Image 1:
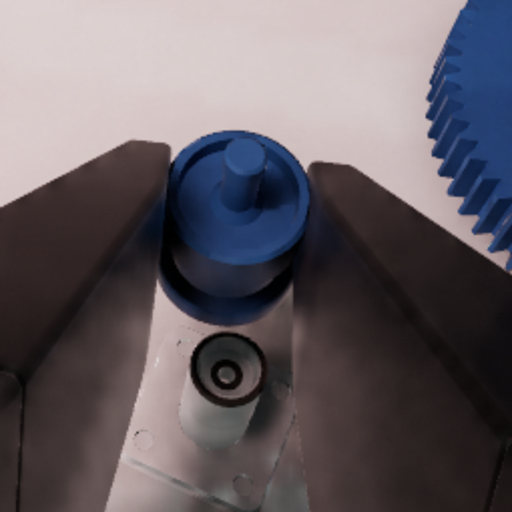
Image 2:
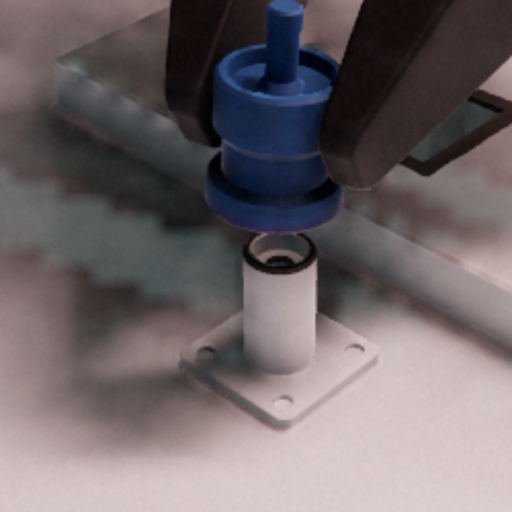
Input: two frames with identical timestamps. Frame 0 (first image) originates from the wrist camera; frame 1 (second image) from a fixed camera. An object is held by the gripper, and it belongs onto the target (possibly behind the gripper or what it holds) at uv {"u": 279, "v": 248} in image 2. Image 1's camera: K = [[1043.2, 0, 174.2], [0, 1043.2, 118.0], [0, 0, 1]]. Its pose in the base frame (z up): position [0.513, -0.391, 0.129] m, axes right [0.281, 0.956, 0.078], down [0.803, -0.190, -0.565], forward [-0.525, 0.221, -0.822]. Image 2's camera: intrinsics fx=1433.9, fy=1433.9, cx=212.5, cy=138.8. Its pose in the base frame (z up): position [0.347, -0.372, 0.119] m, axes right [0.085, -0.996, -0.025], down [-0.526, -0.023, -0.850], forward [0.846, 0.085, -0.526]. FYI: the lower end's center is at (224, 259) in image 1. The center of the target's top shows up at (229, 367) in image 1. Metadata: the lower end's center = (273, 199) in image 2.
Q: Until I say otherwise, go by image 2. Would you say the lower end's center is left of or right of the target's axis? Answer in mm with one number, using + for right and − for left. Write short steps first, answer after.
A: Lower end at (273, 199), target at (279, 248)
Gap along the axis ≈ 11.5 mm
Pushed straight on, it lands at (273, 286)
Its miss has a component of 6.0 px left
Scale that way ≈ 9.06 px/mm
Offset = 6.0 / 9.06 = 0.7 mm
Answer: -0.7

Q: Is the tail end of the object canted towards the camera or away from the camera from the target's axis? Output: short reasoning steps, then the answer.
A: Lower end at (273, 199)
20 mm back along its center line: (284, 23)
If it were straight, that would be at (272, 28)
The difference has a component of 4.7 px away from the camera
At about 4.73 px/mm, that's 4.7 / 4.73 = 1.0 mm
Its tail end leans asin(1.0 / 20) = 3° that way, so its lower end points towards the camera
Answer: Away

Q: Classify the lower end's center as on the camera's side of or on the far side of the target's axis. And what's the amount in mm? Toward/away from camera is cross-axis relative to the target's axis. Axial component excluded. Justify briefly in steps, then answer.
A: Image 2: lower end at (273, 199), target at (279, 248)
Image 1: lower end at (224, 259), target at (229, 367)
Let g be the gap along the axis, d the offset away from image 2's camera, and s the offset to the right in image 2
s ≈ -0.7 mm
In image 2 it looks 5.1 mm out along the axis: 0.81 g + 0.59 d = 5.1
In image 1 it looks 9.9 mm out along the axis: 0.38 g - 0.73 d - 0.57 s = 9.9
Solving: g = 11.4 mm, d = -7.1 mm
Answer: Camera's side, 7.1 mm

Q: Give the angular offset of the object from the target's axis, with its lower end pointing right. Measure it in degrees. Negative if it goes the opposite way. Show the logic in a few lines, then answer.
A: Lower end at (273, 199)
20 mm back along its center line: (284, 23)
If it were straight, that would be at (272, 28)
The difference has a component of 11.4 px right
At about 10.3 px/mm, that's 11.4 / 10.3 = 1.1 mm
Its tail end leans asin(1.1 / 20) = 3° that way, so its lower end points left
Answer: -3
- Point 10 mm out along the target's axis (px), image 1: (241, 329)
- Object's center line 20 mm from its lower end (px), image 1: (244, 165)
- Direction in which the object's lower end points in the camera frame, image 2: [-0.03, 0.87, 0.49]
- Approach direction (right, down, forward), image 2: [0.03, 0.85, 0.53]
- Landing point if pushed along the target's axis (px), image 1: (212, 306)
